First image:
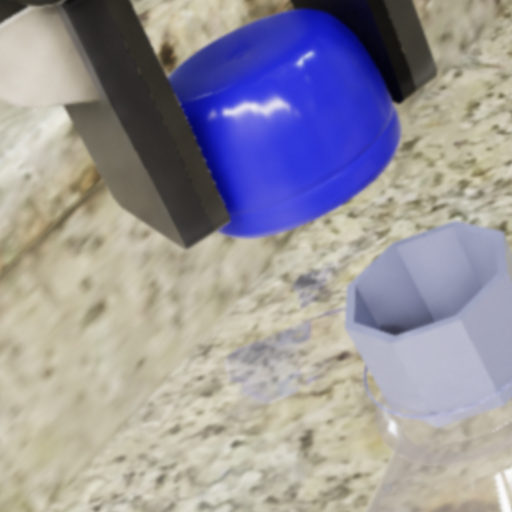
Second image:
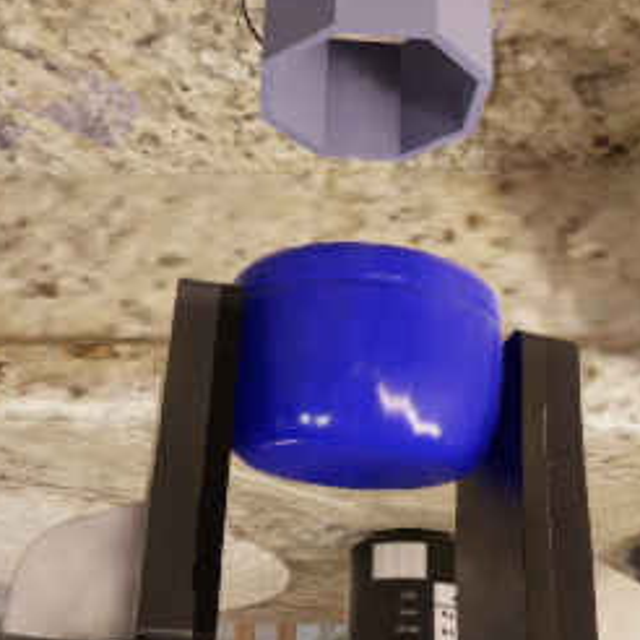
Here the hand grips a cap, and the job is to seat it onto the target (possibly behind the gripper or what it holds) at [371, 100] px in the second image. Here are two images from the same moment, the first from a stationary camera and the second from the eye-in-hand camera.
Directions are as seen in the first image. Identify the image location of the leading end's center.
(307, 177)
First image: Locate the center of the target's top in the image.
(424, 278)
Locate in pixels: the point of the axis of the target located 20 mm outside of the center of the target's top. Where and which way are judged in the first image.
(368, 167)
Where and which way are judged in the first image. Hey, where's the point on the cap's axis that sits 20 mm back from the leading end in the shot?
(240, 57)
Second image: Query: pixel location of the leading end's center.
(364, 293)
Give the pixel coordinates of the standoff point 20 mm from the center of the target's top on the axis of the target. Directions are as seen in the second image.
(368, 261)
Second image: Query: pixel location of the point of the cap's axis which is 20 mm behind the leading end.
(352, 463)
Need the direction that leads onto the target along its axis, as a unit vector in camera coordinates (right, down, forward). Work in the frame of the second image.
[0.04, -0.90, 0.42]
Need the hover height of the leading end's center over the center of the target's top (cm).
1.66 cm
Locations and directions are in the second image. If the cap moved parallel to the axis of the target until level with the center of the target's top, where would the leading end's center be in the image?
(366, 171)
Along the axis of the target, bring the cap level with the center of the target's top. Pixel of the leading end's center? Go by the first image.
(354, 265)
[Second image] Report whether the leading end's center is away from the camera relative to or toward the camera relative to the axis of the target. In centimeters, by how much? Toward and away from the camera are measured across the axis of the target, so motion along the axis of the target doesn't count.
away, 1.49 cm
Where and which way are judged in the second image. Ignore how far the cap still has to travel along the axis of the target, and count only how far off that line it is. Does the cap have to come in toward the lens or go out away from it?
in
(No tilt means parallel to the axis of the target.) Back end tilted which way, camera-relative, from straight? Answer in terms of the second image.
Away from the camera.
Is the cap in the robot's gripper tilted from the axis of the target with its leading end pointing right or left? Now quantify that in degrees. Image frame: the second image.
right, 2°
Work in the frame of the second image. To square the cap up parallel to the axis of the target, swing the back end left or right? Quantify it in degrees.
right, 2°
